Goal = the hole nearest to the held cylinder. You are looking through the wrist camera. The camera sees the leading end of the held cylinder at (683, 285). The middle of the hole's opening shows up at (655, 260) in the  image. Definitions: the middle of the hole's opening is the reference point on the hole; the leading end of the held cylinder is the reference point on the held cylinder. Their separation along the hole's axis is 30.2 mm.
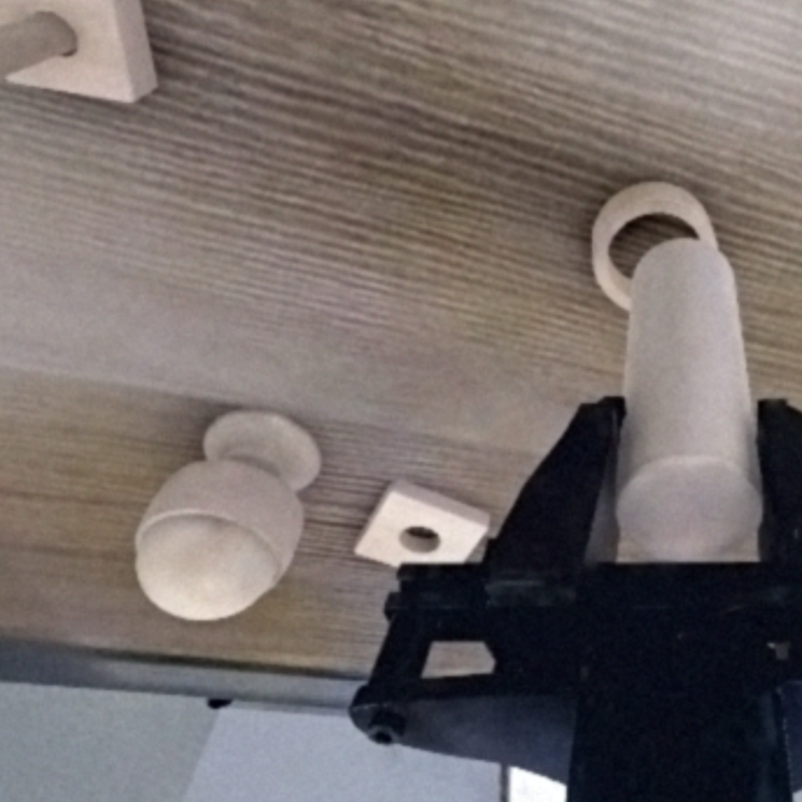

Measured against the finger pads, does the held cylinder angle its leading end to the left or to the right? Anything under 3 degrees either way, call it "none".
none
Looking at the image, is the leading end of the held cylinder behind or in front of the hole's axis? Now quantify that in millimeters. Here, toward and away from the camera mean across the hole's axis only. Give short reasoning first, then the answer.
Leading end at (683, 285), hole at (655, 260)
Gap along the axis ≈ 30.2 mm
Pushed straight in, it lands at (672, 240)
Its miss has a component of 16.2 px toward the viewer
Scale that way ≈ 2.9 px/mm
Offset = 16.2 / 2.9 = 5.6 mm
Answer: In front, 5.6 mm
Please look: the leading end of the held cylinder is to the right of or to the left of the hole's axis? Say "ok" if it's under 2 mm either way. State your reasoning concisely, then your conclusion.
Leading end at (683, 285), hole at (655, 260)
Gap along the axis ≈ 30.2 mm
Pushed straight in, it lands at (672, 240)
Its miss has a component of 20.5 px to the right
Scale that way ≈ 3.13 px/mm
Offset = 20.5 / 3.13 = 6.5 mm
Answer: Right
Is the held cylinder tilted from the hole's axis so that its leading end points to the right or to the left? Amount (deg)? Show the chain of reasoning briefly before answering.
Leading end at (683, 285)
50 mm back along its center line: (686, 390)
If it were straight, that would be at (706, 387)
The difference has a component of 21.1 px to the left
At about 4.28 px/mm, that's 21.1 / 4.28 = 4.9 mm
Its tail end leans asin(4.9 / 50) = 6° that way, so its leading end points to the right
Answer: Right, 6 degrees
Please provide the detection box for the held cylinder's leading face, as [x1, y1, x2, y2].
[632, 238, 734, 329]
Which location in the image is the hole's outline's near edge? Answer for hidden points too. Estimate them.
(645, 214)
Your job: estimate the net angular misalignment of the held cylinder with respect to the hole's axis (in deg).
6 degrees
